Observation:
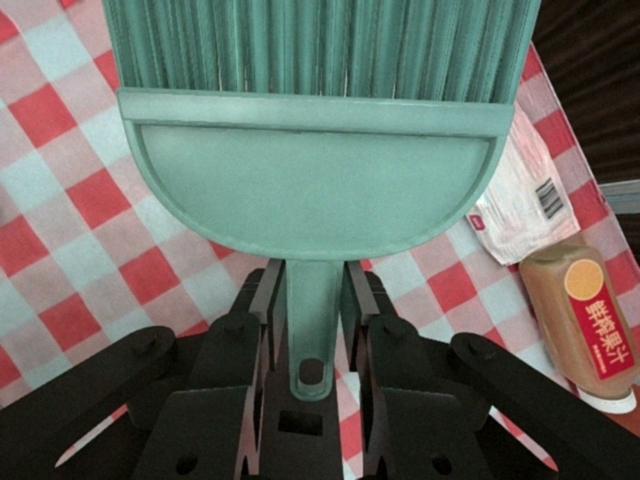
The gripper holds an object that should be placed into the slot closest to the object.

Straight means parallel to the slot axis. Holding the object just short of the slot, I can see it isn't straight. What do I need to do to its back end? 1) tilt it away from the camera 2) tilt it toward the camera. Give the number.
1

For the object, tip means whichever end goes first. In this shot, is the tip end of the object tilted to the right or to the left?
It's tilted to the right.

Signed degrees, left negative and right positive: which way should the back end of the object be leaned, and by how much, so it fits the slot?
+9.9°

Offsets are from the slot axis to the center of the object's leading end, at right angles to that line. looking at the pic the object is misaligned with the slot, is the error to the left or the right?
to the right

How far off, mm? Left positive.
-0.8 mm
